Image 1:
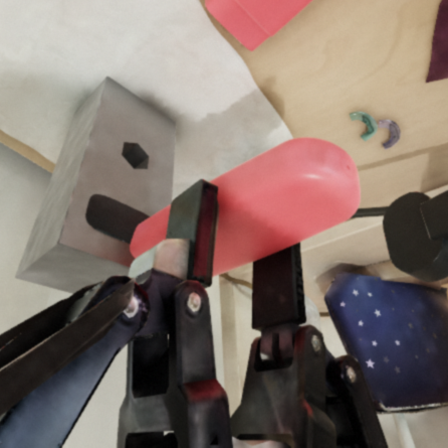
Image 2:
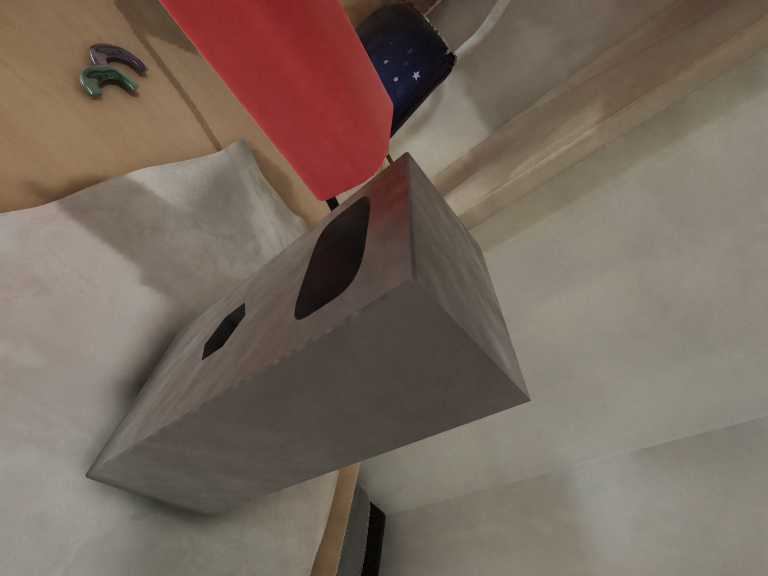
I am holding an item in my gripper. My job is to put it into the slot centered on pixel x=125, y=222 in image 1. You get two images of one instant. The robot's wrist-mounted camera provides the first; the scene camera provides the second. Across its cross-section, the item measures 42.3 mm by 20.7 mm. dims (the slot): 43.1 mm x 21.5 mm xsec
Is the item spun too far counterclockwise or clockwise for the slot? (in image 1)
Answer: Clockwise

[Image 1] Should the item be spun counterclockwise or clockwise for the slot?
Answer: Counterclockwise

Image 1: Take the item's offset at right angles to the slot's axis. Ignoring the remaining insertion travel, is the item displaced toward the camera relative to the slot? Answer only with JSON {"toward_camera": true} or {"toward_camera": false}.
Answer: {"toward_camera": false}

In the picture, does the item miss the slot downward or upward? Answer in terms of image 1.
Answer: It misses downward in the picture.

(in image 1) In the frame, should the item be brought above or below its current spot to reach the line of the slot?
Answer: Above

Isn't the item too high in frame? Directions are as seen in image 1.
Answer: No

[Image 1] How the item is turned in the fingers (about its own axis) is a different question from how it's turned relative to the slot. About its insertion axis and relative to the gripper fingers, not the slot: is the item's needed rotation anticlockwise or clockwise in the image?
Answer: anticlockwise

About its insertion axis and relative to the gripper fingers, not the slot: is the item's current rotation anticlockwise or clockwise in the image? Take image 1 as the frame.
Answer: clockwise

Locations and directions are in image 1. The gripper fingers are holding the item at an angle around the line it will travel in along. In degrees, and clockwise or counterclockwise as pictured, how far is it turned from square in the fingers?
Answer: 4 degrees, clockwise

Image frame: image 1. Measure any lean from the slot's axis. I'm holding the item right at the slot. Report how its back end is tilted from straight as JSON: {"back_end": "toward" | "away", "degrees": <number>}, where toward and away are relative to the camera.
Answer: {"back_end": "toward", "degrees": 12}
